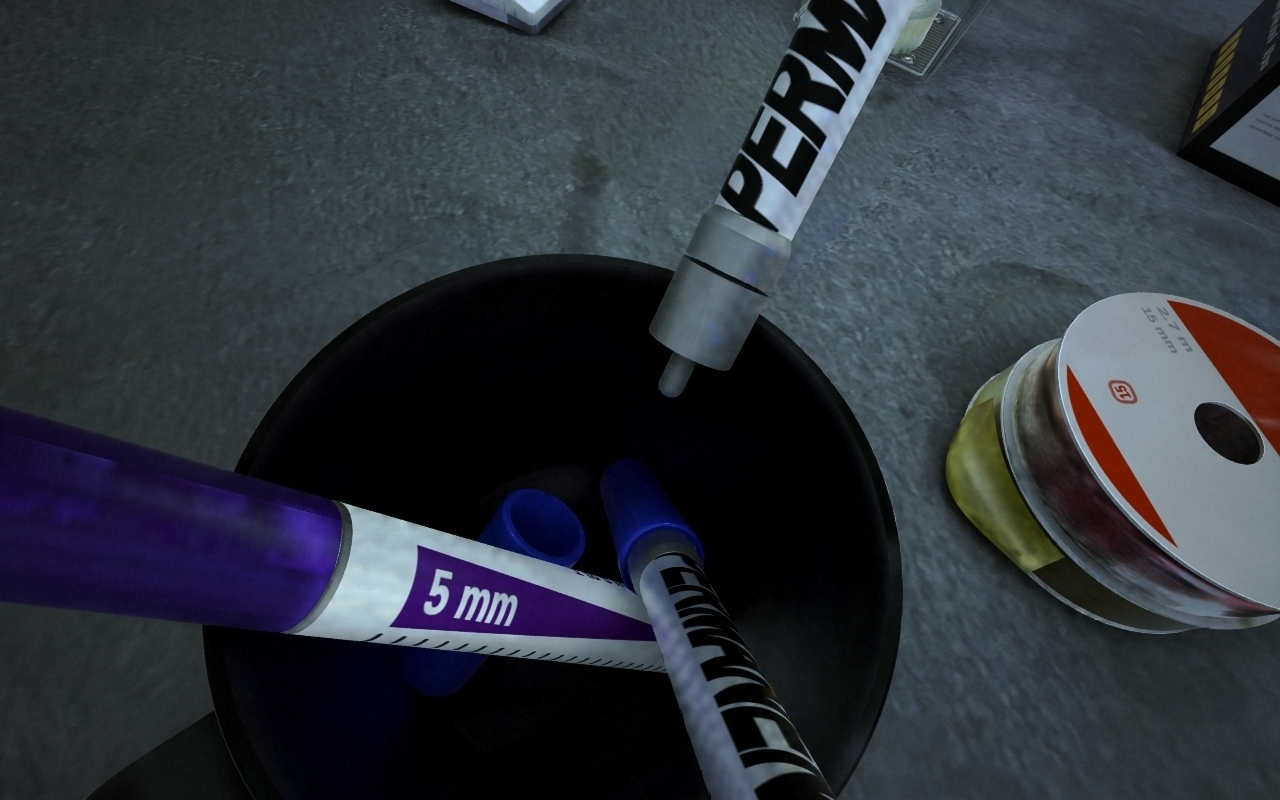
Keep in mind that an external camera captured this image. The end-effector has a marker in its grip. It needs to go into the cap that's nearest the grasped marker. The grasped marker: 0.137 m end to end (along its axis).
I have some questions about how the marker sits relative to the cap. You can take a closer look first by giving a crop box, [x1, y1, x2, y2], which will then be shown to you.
[370, 150, 1020, 800]
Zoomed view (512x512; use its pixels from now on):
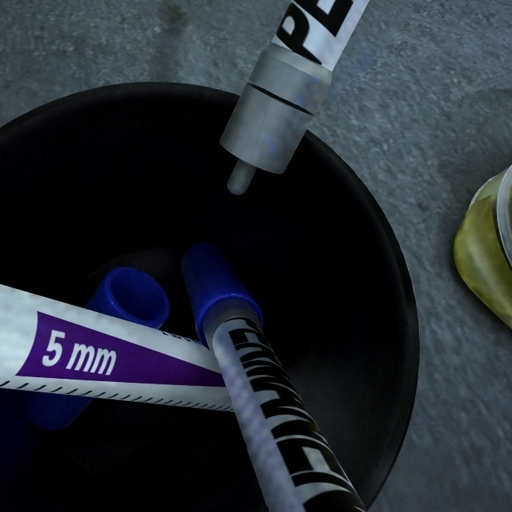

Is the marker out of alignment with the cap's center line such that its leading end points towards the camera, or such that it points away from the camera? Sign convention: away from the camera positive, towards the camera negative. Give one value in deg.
-5

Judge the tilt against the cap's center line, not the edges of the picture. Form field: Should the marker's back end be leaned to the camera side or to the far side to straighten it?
The back end should be leaned 5° to the camera side.

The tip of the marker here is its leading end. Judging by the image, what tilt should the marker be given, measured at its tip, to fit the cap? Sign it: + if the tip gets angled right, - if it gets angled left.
-12°

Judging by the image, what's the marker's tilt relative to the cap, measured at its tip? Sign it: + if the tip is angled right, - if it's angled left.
12°

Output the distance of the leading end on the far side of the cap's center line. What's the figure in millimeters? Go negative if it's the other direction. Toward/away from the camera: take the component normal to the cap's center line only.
-5.0

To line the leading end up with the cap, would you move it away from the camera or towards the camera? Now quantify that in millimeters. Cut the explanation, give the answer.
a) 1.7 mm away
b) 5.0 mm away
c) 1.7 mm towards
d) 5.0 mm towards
b
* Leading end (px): (233, 193)
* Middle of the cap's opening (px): (138, 294)
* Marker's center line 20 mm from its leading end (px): (283, 93)
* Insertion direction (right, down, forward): [-0.57, 0.71, 0.40]
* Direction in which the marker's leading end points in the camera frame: [-0.41, 0.85, 0.31]
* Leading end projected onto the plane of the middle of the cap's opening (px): (135, 311)
